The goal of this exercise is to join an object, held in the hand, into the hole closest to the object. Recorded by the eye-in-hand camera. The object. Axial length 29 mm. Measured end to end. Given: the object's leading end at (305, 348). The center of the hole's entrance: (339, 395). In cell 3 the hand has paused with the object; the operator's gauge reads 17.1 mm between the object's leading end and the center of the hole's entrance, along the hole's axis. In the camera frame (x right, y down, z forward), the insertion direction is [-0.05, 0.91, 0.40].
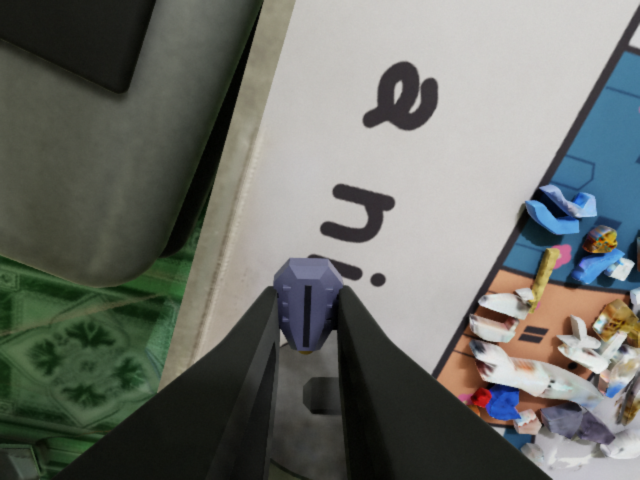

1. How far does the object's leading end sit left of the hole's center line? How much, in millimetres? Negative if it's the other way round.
11
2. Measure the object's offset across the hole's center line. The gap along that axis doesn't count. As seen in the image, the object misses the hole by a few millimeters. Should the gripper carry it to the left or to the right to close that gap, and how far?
To the right, 11 mm
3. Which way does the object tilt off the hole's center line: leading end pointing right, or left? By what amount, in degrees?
0 degrees
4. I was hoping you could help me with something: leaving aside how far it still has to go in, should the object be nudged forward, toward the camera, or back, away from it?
back
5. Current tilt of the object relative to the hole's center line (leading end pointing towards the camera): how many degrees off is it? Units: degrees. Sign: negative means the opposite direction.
-3
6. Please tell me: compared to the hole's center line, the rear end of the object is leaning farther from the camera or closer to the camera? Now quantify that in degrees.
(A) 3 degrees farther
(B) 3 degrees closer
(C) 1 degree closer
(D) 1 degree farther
B
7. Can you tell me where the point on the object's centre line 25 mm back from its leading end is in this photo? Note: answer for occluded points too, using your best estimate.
(308, 274)
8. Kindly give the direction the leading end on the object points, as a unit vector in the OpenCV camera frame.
[-0.04, 0.89, 0.45]
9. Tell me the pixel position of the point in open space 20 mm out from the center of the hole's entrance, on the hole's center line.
(344, 341)
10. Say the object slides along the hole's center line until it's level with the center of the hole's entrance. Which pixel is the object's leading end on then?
(303, 394)
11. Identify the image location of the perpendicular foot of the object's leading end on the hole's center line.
(343, 349)
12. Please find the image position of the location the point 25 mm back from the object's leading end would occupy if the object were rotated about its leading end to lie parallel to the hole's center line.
(308, 271)
